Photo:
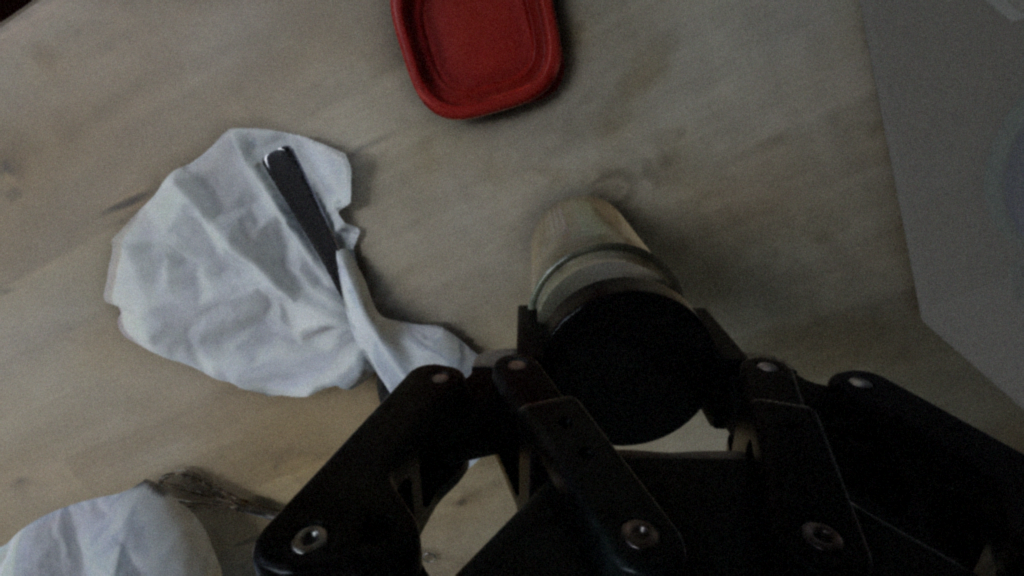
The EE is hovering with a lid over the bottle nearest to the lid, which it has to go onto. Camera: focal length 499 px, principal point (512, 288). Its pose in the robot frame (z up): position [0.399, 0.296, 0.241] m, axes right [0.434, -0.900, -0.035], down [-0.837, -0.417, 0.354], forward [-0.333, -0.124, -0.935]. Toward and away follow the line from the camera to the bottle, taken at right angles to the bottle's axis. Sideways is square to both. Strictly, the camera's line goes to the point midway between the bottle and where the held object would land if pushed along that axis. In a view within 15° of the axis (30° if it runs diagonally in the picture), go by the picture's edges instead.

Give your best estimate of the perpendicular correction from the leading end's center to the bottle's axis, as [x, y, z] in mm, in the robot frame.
[3.8, 4.8, 0.0]
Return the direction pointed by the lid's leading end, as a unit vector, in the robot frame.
[0.00, 0.01, -1.00]
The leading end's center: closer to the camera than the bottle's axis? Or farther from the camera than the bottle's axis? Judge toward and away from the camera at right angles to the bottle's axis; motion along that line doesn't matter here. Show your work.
Leading end at (619, 354), bottle at (610, 332)
Gap along the axis ≈ 4.0 mm
Pushed straight on, it lands at (617, 348)
Its miss has a component of 18.0 px farther from the camera
Scale that way ≈ 2.92 px/mm
Offset = 18.0 / 2.92 = 6.2 mm
Answer: farther
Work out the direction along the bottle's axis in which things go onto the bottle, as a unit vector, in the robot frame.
[0.00, 0.00, -1.00]
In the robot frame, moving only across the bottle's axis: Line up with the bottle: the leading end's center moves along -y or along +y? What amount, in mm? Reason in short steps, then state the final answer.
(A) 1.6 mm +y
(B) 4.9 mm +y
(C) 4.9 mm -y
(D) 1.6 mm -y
Move right ≈ -0.5 mm, along [0.73, -0.69, 0.00]
Move farther from the camera ≈ -6.2 mm, along [-0.69, -0.73, 0.00]
y: -0.5 × -0.69 + -6.2 × -0.73 = 4.9 mm
Answer: B
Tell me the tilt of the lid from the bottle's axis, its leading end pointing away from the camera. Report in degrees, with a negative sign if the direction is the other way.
-1
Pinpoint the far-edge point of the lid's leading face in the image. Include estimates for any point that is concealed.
(642, 420)
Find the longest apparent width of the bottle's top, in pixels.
150 px
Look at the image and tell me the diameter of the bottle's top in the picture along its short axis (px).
132 px
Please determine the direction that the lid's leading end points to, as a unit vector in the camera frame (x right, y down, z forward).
[0.03, -0.36, 0.93]
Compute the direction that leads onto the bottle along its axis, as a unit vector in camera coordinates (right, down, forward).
[0.04, -0.35, 0.93]
